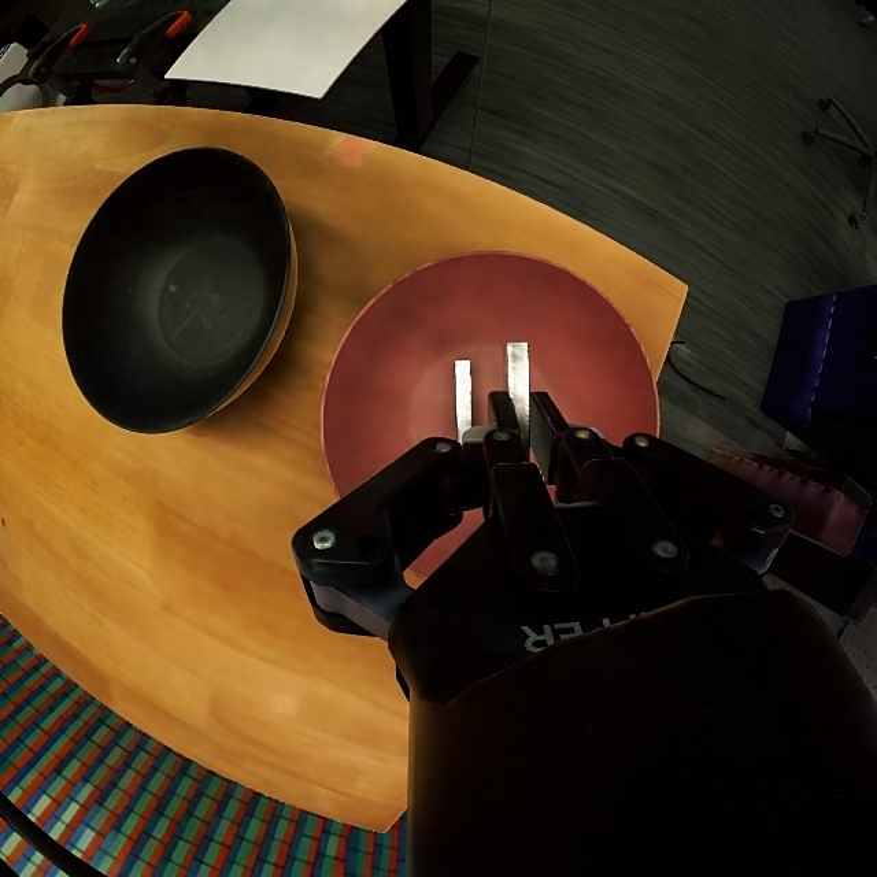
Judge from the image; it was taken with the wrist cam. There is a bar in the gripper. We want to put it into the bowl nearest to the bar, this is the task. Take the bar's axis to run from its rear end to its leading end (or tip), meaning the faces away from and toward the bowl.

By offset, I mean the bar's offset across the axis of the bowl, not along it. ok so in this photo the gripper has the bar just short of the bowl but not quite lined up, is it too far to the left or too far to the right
too far to the right

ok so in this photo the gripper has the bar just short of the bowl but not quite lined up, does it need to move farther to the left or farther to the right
farther to the left

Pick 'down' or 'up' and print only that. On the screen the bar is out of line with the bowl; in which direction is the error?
up

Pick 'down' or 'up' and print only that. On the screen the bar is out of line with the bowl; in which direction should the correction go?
down

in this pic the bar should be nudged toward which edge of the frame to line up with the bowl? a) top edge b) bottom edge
b
